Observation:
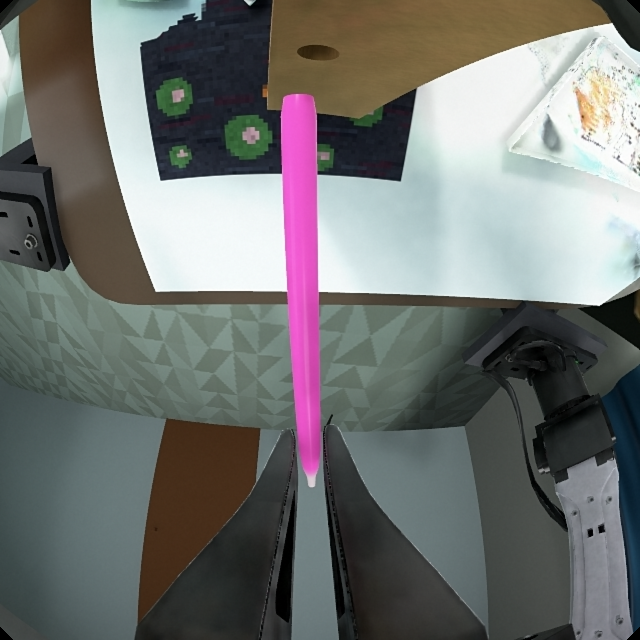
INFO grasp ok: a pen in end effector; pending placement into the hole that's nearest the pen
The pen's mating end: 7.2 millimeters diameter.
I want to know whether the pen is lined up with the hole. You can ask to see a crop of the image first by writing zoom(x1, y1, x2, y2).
zoom(200, 10, 430, 240)
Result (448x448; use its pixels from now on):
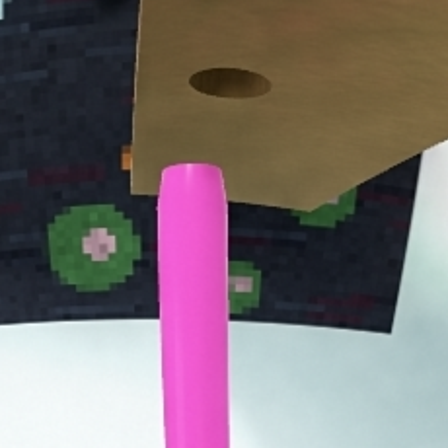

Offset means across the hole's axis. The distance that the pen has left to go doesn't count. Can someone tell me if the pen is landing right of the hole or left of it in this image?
It's landing left of it.

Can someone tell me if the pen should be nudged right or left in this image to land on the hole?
It should be nudged right.

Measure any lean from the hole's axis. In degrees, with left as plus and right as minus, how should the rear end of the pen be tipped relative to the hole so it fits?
+5°

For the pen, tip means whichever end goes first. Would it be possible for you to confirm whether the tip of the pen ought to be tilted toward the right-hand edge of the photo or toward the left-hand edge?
It ought to be tilted toward the right-hand edge.

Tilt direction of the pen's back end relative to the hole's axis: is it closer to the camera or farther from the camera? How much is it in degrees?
1° farther

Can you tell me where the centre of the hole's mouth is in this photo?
[230, 83]

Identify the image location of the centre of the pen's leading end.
[191, 170]

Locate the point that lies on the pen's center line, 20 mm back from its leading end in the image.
[194, 350]

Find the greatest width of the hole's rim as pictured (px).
84

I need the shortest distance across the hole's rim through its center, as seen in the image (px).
30

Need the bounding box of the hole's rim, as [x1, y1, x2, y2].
[188, 67, 271, 98]

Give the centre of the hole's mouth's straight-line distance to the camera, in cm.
7.1 cm

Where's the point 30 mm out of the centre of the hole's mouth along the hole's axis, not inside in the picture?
[208, 342]

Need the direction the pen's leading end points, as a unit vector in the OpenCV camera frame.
[-0.01, -0.89, -0.46]

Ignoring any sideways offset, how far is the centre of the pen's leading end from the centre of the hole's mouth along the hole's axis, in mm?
11 mm

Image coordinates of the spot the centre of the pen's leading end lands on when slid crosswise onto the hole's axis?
[222, 172]

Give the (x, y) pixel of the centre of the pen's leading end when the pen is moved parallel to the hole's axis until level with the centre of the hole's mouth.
[200, 81]

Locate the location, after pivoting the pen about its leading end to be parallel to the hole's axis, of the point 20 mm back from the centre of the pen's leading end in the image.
[177, 350]
